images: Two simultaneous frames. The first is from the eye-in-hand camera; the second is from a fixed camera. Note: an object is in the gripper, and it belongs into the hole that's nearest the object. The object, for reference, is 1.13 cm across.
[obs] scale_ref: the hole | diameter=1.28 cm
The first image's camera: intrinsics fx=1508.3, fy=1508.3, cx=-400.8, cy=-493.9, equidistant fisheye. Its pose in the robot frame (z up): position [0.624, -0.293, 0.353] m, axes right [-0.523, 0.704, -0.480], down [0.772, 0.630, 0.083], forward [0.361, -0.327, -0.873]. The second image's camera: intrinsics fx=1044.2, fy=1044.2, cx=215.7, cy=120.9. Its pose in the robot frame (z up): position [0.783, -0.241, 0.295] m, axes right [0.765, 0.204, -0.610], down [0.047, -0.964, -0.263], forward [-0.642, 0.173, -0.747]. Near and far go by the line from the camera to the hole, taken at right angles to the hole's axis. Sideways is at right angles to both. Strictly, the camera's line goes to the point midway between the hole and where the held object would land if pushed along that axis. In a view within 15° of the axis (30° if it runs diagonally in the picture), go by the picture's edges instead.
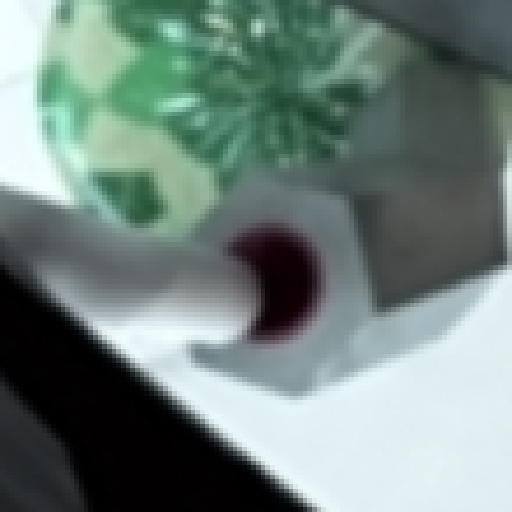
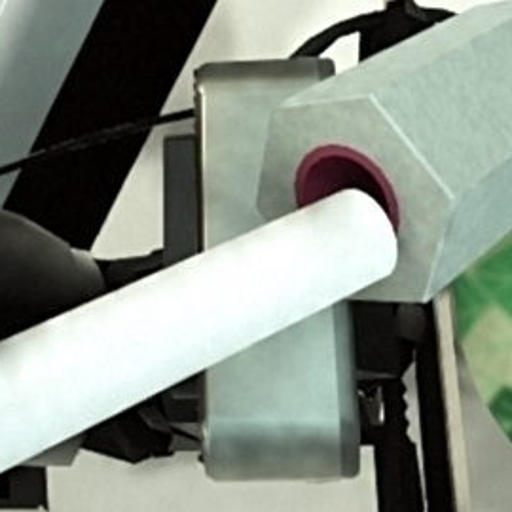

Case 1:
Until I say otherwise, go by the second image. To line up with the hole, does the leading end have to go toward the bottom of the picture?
no

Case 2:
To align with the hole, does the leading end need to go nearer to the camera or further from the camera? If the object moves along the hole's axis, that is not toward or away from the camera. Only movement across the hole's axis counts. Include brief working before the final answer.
The second image: leading end at [363, 233], hole at [345, 203]
The first image: leading end at [218, 299], hole at [268, 284]
Let g be the gap along the axis, d the offset away from the second image's camera, and s the offset downward in the second image
s ≈ 4.3 mm
In the second image it looks 0.2 mm out along the axis: 0.67 g + 0.75 d - 0.02 s = 0.2
In the first image it looks 6.5 mm out along the axis: 0.45 g - 0.48 d + 0.76 s = 6.5
Solving: g = 3.9 mm, d = -3.1 mm
Final answer: further

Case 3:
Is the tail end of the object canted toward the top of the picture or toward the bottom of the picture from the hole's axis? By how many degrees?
up, 8°

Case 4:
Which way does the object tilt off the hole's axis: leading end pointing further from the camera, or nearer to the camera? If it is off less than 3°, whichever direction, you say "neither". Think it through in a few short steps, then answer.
If it were straight, the object would be seen about 42° from end-on
It's seen about 55° from end-on
Its tail end leans 55 - 42 = 13° further from the camera, so its leading end points nearer to the camera
Final answer: nearer
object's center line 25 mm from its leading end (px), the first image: [158, 286]
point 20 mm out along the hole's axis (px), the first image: [193, 302]
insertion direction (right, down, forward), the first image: [0.77, 0.30, 0.56]
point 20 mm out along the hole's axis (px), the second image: [245, 268]
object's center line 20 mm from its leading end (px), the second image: [229, 297]
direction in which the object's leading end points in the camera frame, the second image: [0.81, -0.30, 0.50]
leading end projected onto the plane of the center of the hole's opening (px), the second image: [380, 221]
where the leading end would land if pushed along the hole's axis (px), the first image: [232, 295]

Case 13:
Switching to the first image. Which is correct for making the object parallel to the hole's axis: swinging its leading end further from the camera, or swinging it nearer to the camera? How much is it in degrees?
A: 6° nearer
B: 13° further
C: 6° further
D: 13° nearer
D
